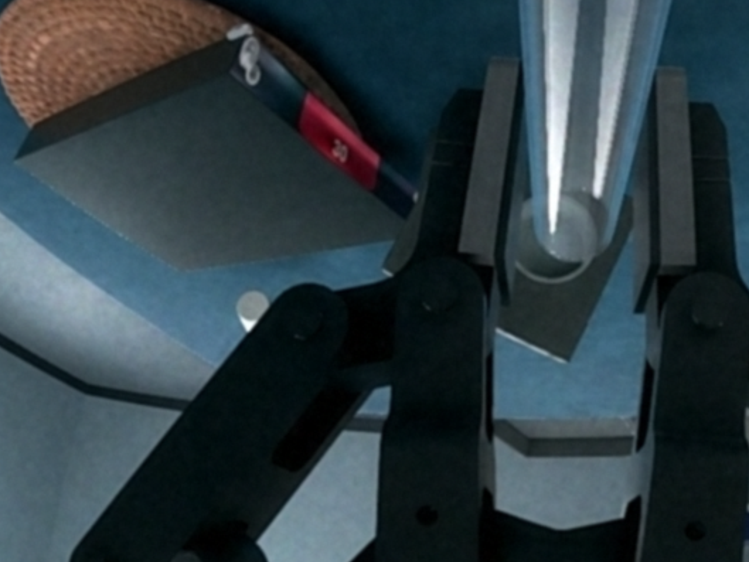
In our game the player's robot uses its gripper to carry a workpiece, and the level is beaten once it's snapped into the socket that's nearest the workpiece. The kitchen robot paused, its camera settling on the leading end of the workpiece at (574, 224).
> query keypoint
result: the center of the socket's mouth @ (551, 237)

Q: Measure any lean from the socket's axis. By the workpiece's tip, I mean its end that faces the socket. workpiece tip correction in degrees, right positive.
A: -3
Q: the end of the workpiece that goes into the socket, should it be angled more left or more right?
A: left
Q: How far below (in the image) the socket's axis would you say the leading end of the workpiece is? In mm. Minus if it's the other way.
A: -2.1
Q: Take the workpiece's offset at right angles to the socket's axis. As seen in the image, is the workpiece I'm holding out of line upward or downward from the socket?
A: upward
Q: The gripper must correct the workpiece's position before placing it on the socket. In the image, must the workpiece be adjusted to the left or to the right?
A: To the left
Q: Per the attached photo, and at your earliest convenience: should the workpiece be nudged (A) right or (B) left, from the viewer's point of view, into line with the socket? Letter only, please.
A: B
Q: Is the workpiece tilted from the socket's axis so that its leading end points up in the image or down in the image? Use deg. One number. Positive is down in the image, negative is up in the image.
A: 8
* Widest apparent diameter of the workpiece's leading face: 80 px
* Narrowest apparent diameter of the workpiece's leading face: 75 px
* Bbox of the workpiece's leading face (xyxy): [534, 187, 614, 262]
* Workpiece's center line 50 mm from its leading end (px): (581, 143)
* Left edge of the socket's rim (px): (510, 237)
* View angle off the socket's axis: 9°
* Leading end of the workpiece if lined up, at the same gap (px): (553, 232)
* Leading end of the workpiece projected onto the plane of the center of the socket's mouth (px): (571, 229)
